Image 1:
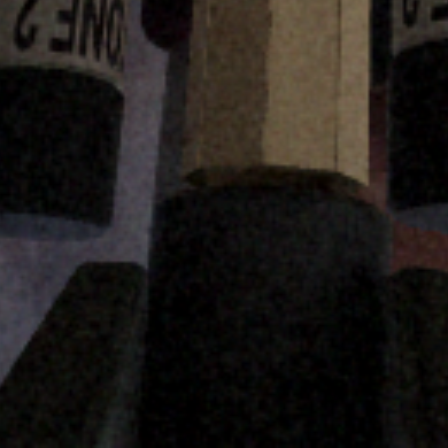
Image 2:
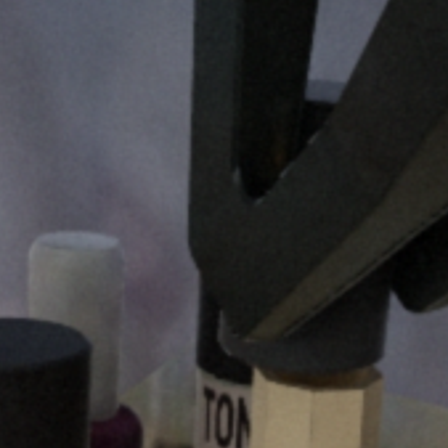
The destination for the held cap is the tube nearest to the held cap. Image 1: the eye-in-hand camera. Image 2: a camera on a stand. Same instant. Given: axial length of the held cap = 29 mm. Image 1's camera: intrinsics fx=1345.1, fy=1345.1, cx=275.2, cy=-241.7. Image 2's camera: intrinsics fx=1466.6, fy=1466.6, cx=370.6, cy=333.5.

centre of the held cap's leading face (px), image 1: [272, 208]
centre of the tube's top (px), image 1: [274, 183]
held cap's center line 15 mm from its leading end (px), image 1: [260, 421]
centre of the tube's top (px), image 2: [318, 370]
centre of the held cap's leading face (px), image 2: [301, 350]
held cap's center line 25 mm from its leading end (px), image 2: [320, 127]
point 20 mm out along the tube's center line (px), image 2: [331, 191]
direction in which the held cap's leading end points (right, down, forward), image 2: [-0.09, 0.95, 0.29]
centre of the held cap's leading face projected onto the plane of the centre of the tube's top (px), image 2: [300, 360]
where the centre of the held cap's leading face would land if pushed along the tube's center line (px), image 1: [273, 192]
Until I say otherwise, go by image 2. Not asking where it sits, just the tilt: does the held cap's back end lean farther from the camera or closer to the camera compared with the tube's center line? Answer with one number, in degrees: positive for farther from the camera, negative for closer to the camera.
0
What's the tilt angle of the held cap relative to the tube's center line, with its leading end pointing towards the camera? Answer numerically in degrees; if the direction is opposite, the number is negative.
0
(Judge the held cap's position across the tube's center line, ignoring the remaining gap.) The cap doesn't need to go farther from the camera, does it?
No, it doesn't.
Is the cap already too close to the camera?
No
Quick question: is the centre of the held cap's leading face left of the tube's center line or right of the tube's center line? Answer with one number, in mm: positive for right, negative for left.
-2.0
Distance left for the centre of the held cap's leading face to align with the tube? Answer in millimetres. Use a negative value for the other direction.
-2.0
